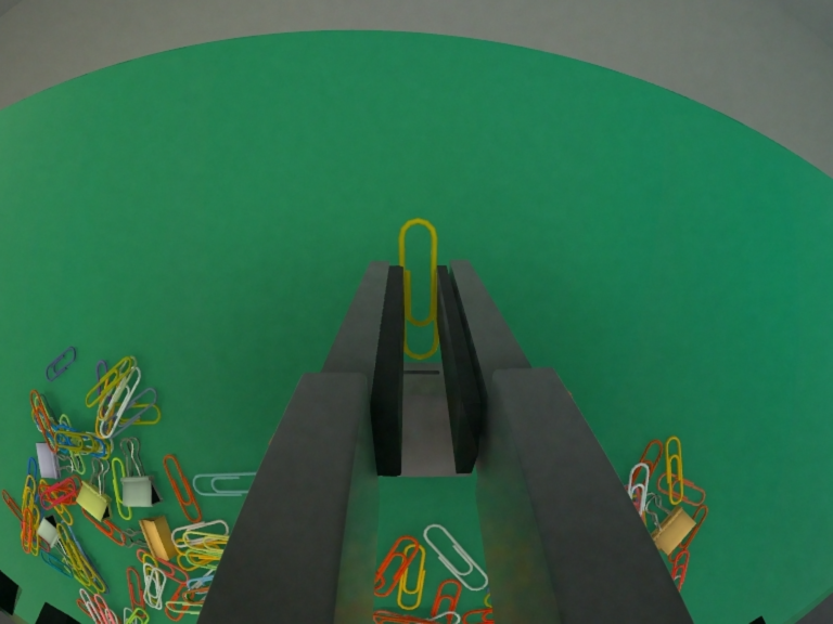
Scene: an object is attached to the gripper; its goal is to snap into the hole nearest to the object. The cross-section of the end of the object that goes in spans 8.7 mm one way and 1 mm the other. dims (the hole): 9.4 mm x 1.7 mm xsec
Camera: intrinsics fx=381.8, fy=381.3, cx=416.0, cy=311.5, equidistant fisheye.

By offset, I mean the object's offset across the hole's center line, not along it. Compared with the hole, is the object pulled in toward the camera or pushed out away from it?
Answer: Pulled in
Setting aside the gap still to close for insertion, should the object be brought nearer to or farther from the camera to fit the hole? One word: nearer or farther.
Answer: farther
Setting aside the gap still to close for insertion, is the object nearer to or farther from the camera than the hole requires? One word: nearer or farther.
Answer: nearer
